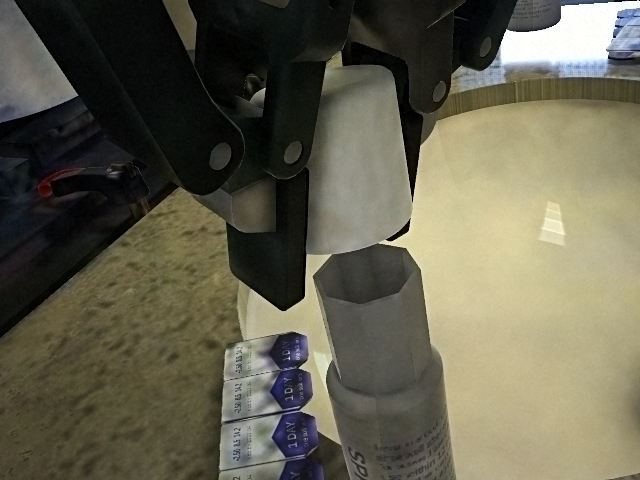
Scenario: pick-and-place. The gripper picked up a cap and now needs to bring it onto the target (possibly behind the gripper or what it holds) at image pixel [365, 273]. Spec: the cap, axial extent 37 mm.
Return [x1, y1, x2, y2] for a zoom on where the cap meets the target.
[200, 30, 570, 400]
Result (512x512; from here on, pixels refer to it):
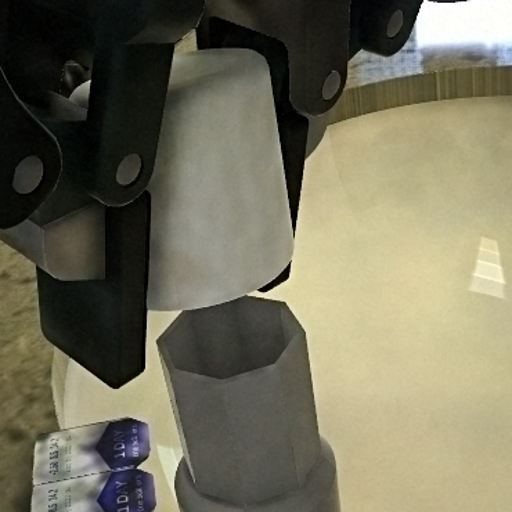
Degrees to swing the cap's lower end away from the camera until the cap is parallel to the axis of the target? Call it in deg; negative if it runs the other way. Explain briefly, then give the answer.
If it were straight, the cap would be seen about 59° from end-on
It's seen about 67° from end-on
Its rear end leans 67 - 59 = 8° away from the camera, so its lower end points towards the camera
Answer: 8
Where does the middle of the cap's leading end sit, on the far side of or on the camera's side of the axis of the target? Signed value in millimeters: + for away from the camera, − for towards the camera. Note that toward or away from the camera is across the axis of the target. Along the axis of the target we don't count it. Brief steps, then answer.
Lower end at [200, 270], target at [228, 336]
Gap along the axis ≈ 19.5 mm
Pushed straight on, it lands at [217, 354]
Its miss has a component of 15.9 px towards the camera
Scale that way ≈ 3.01 px/mm
Offset = 15.9 / 3.01 = 5.3 mm
Answer: -5.3
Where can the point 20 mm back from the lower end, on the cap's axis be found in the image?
[180, 167]
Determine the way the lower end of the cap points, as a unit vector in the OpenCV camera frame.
[0.19, 0.89, 0.41]
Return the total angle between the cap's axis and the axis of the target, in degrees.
8
